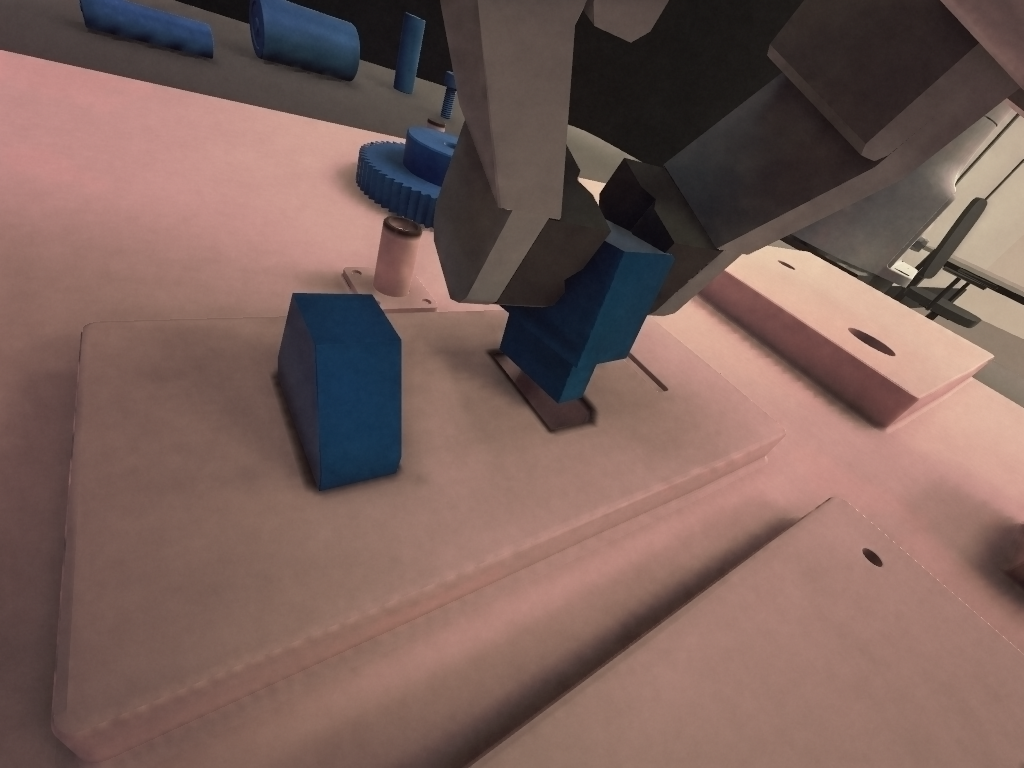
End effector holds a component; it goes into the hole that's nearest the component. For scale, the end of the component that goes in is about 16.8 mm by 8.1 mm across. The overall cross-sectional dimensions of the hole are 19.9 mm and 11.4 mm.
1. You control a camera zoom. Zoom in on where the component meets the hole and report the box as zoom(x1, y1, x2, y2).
zoom(410, 200, 690, 480)
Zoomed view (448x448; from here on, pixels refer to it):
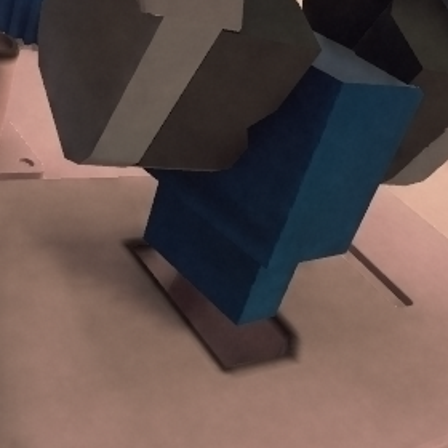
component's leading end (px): x=213, y=274
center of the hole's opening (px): x=215, y=295
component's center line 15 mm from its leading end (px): x=260, y=149
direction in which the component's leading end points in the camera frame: [-0.27, 0.80, 0.53]
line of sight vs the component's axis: 61°
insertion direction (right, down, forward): [-0.32, 0.74, 0.59]
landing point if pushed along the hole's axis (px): x=201, y=298
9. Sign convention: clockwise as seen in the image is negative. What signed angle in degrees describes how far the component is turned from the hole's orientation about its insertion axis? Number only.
3
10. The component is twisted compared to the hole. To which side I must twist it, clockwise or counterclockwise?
Clockwise
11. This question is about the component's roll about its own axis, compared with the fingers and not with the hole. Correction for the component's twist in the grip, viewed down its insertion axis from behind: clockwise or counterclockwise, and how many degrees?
Clockwise 11°
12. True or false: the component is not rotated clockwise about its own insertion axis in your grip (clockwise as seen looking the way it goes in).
True
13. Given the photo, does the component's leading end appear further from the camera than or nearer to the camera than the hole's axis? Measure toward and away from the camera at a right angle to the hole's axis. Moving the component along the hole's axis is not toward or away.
nearer
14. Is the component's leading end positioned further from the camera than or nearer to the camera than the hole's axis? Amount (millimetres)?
nearer, 1.8 mm
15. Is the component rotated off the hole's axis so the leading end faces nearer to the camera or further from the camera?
nearer
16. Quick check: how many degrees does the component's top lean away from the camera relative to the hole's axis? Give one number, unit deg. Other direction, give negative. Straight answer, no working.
+4
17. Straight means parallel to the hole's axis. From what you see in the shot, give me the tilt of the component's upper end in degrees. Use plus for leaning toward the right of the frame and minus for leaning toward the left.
-4°
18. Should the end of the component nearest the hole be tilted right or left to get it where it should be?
left
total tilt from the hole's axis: 6°
